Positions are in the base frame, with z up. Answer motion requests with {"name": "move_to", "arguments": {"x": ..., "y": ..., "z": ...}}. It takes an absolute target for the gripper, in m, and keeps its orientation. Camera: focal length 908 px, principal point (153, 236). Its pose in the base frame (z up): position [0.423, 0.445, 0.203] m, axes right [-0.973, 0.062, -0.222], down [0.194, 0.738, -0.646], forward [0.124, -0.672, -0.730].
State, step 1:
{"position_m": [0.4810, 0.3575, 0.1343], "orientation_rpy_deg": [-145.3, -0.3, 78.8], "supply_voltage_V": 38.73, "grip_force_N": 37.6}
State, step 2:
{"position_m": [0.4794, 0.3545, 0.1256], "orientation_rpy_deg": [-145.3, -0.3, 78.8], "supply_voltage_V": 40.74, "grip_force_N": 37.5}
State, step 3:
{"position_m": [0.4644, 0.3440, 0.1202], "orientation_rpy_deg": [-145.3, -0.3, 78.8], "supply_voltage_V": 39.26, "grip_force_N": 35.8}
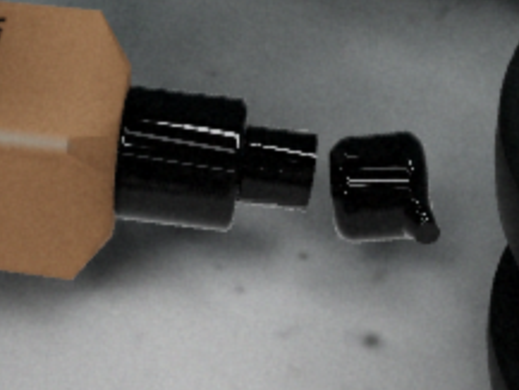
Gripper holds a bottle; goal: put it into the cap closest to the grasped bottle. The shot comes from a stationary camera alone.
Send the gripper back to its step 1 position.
{"name": "move_to", "arguments": {"x": 0.4810, "y": 0.3575, "z": 0.1343}}
